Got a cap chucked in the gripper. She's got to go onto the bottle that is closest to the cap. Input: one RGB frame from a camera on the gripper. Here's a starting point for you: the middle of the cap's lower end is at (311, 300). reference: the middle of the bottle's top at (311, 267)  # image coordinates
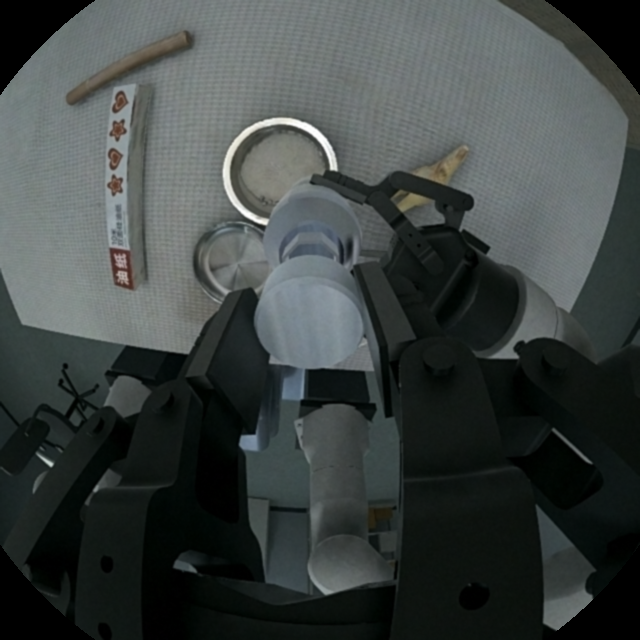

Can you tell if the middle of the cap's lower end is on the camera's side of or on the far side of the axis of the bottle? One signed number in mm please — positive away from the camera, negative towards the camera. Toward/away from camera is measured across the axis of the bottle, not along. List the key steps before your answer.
Leading end at (311, 300), bottle at (311, 267)
Gap along the axis ≈ 31.3 mm
Pushed straight on, it lands at (311, 262)
Its miss has a component of 4.9 px towards the camera
Scale that way ≈ 2.14 px/mm
Offset = 4.9 / 2.14 = 2.3 mm
Final answer: -2.3
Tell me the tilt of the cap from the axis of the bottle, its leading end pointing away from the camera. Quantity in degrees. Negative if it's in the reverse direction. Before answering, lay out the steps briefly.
If it were straight, the cap would be seen about 31° from end-on
It's seen about 30° from end-on
Its back end leans 31 - 30 = 1° towards the camera, so its leading end points away from the camera
Final answer: 1
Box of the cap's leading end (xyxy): [263, 254, 359, 338]
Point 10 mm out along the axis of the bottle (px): (310, 277)
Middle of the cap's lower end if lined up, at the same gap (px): (310, 306)
